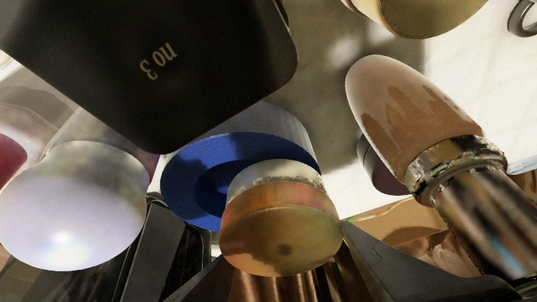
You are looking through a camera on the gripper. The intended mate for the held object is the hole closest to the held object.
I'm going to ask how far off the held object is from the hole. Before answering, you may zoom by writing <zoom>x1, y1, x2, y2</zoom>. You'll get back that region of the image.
<zoom>140, 22, 420, 302</zoom>
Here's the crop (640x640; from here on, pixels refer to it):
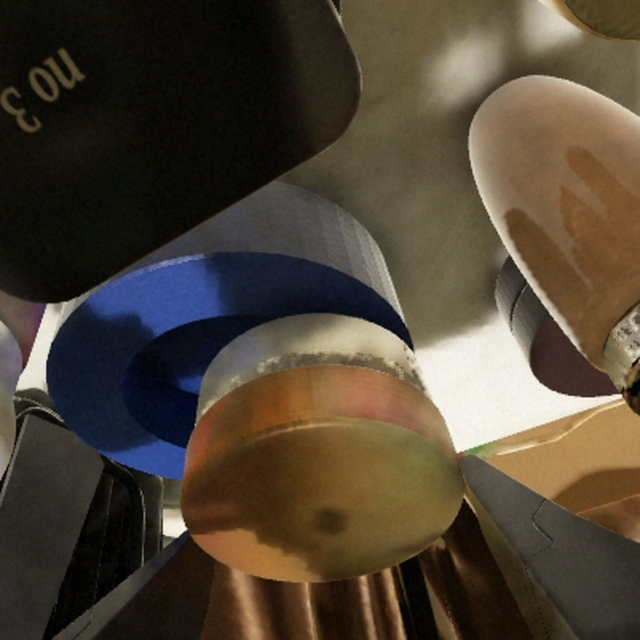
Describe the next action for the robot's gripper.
Tilt the held object's rear end 2° right and 7° away from the camera, pivoting on its leading end. Move the held object 23 mm left and 6 mm away from the camera. Then slide it straight in.
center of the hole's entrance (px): [237, 393]
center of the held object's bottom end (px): [312, 398]
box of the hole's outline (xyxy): [121, 315, 347, 453]
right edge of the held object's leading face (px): [423, 391]
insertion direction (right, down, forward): [-0.10, -0.68, 0.73]
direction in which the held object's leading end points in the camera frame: [-0.05, -0.59, 0.81]
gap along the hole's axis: 9 mm
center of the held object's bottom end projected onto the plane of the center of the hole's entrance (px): [308, 375]
